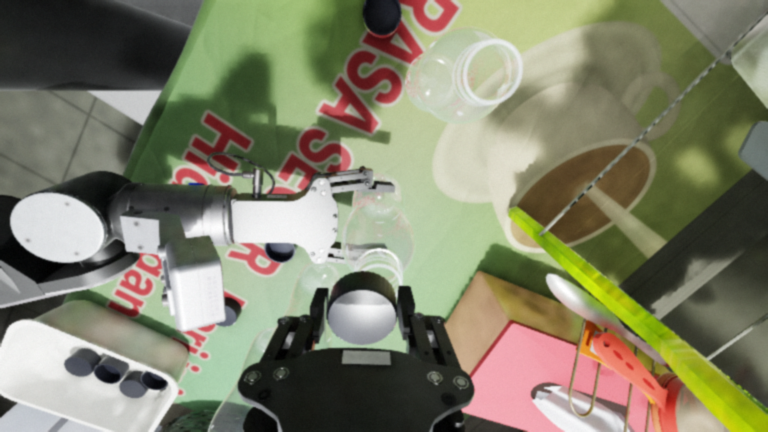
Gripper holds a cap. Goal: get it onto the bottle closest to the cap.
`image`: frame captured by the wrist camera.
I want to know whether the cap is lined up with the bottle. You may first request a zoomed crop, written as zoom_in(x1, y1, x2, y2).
zoom_in(290, 220, 430, 360)
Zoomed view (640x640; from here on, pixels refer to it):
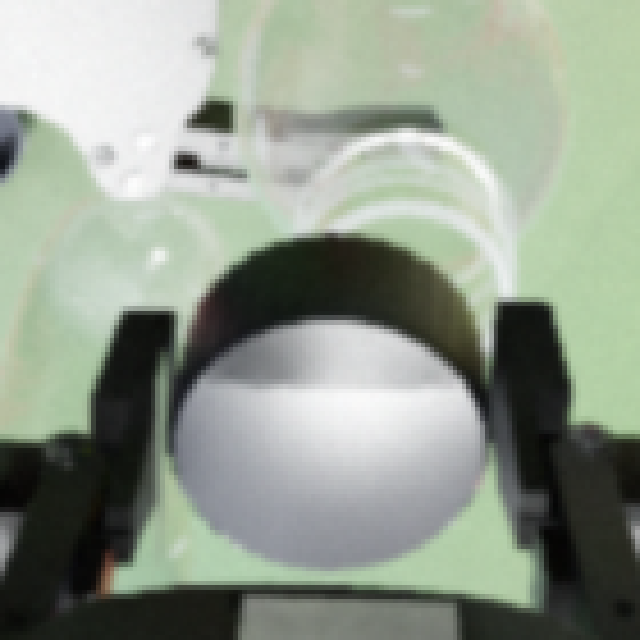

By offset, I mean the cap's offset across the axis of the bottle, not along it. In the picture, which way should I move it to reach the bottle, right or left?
right

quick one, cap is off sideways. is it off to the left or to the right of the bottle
to the left

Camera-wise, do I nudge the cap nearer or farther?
farther

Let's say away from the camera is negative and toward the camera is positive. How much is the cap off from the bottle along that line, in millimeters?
+6.1 mm

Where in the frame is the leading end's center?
(334, 362)

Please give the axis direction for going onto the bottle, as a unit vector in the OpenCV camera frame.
[-0.02, -0.36, 0.93]

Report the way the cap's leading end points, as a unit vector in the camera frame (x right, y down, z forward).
[-0.03, -0.37, 0.93]

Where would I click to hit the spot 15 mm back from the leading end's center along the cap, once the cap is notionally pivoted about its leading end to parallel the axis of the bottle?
(329, 434)

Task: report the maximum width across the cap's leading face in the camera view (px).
300 px

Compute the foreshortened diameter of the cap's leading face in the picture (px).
248 px

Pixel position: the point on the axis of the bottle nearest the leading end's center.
(406, 400)

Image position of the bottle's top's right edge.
(516, 302)

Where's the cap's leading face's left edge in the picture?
(183, 360)

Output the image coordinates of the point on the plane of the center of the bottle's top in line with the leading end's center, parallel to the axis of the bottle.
(340, 265)

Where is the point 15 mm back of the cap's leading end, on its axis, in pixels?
(330, 435)

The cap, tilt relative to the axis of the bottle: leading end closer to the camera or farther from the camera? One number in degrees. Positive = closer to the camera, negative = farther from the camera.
0.7

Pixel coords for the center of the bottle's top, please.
(405, 301)
